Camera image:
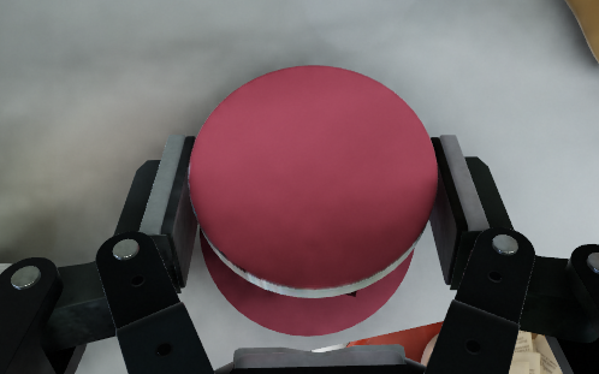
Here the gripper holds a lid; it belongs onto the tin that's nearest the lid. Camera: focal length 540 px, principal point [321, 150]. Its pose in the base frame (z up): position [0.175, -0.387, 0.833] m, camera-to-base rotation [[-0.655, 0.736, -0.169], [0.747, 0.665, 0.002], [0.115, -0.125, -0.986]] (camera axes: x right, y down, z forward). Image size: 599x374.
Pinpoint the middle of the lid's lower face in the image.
[313, 177]
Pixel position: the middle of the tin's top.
[310, 223]
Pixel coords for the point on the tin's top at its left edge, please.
[198, 223]
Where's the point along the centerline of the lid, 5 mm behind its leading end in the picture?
[313, 169]
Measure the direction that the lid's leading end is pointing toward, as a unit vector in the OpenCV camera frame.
[0.00, 0.48, 0.88]
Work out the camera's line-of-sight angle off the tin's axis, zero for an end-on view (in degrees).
5
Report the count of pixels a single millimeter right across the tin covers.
3.3
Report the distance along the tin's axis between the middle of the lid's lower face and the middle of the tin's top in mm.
Unclear from nearly end-on: about 13 to 30 mm. A look from the side would settle it.
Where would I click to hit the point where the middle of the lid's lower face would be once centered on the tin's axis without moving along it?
[316, 223]
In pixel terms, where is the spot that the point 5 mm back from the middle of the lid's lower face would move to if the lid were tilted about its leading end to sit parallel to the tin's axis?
[315, 175]
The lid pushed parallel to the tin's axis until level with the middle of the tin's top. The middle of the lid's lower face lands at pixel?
[308, 181]
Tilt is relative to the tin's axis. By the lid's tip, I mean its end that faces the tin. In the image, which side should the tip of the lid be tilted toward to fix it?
Left
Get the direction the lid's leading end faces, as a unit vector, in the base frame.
[0.21, 0.32, -0.93]
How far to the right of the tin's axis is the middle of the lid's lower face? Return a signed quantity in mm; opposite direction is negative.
-0.8
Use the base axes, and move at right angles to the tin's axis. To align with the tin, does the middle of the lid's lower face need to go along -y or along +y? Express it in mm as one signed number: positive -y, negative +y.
-8.9
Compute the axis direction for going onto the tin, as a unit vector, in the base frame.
[0.00, 0.00, -1.00]
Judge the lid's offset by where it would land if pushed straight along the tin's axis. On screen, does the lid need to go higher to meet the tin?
No
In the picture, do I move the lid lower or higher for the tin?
Move it lower in the picture.
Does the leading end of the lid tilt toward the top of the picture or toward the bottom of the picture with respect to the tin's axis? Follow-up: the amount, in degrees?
21° down
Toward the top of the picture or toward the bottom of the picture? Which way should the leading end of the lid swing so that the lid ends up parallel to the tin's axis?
up
